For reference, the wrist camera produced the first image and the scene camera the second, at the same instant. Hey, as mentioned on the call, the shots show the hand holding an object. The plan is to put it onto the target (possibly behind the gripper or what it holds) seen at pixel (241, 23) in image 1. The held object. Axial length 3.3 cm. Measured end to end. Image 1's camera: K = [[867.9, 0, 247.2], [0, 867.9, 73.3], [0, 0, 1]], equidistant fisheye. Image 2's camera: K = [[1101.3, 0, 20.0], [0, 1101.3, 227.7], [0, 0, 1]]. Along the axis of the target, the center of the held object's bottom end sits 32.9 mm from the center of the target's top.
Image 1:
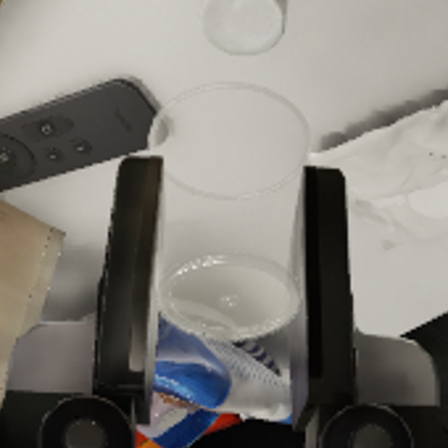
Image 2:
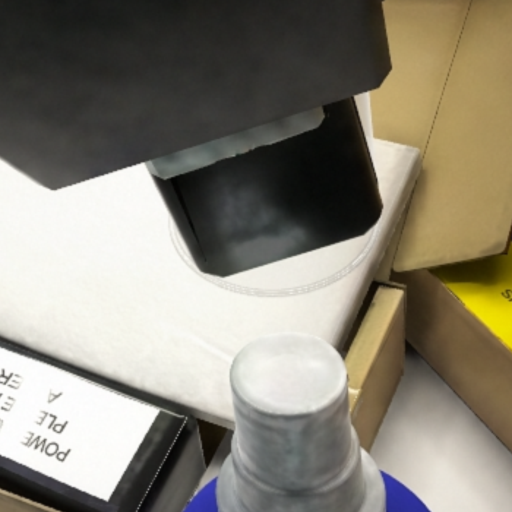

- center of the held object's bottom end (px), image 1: (230, 142)
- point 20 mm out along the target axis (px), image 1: (229, 90)
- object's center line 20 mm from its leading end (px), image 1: (229, 233)
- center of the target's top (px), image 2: (286, 371)
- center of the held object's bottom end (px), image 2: (272, 217)
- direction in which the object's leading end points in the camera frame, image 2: [0.19, 0.67, 0.72]
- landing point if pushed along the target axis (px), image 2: (286, 379)
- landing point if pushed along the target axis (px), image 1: (249, 25)

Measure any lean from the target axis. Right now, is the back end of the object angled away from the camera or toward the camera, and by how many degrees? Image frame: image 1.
Toward the camera, 1.8 degrees

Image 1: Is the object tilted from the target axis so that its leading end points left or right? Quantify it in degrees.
left, 6.2°

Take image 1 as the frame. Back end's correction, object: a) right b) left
b

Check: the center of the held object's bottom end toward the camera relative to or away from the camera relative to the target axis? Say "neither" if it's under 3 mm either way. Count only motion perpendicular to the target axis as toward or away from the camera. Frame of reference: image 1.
neither

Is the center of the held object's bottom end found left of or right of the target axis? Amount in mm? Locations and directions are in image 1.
right, 1.6 mm

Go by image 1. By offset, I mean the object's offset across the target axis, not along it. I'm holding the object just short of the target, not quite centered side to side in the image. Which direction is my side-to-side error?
Rightward.

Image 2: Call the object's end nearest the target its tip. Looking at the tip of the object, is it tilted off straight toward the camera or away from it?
Away

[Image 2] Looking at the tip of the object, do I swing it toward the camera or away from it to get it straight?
Toward
